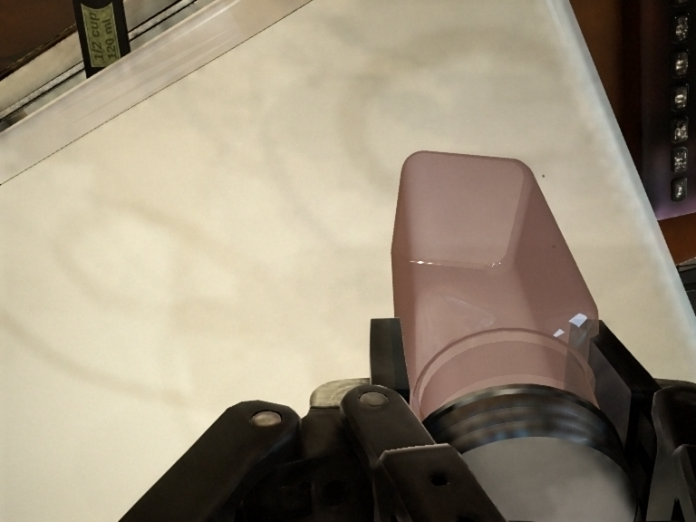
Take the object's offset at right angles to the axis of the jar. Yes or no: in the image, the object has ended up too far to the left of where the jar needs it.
Yes
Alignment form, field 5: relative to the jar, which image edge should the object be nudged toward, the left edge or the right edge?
Right edge
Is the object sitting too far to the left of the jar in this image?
Yes
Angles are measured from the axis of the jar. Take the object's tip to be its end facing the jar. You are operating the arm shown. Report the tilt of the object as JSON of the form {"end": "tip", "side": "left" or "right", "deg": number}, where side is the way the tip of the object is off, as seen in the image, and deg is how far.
{"end": "tip", "side": "left", "deg": 2}
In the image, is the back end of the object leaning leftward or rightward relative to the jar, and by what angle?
Rightward, 2°
